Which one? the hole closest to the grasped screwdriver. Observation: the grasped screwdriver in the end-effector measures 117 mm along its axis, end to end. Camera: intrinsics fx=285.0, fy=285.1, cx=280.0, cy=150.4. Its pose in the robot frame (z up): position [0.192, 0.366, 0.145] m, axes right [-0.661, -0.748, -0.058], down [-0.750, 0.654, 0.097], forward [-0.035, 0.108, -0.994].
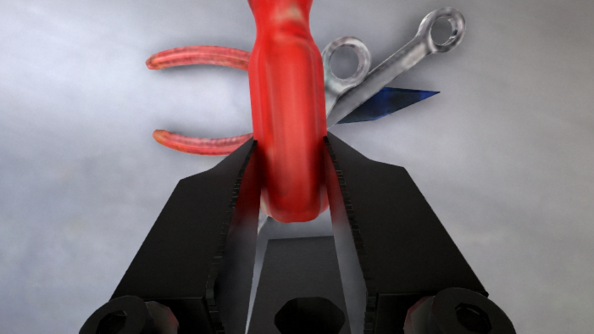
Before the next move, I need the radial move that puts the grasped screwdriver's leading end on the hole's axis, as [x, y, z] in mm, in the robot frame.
[-1.1, -1.4, -2.0]
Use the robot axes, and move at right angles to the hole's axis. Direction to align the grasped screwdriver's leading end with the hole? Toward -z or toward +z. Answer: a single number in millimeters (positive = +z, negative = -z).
-2
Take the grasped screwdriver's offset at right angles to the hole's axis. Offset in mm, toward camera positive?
2 mm
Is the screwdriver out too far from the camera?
No
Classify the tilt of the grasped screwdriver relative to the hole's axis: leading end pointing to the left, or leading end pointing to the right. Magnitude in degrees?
left, 1°
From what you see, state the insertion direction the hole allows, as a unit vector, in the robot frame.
[-0.80, 0.60, 0.00]
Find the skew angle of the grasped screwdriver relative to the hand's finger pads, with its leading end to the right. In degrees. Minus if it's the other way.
0
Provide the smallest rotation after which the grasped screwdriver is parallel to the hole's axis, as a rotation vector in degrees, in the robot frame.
[0, 0, 1]
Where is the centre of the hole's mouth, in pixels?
[309, 317]
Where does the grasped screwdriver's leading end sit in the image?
[295, 216]
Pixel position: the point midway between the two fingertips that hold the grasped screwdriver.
[291, 139]
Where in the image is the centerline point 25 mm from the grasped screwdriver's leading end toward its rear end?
[290, 132]
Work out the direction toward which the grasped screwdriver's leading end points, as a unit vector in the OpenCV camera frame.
[0.07, 0.99, 0.10]
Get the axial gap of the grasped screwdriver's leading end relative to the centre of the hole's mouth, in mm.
33 mm
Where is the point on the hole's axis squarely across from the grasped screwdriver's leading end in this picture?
[301, 214]
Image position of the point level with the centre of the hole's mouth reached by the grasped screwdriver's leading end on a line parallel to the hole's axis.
[303, 322]
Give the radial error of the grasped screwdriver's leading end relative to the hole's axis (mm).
3 mm
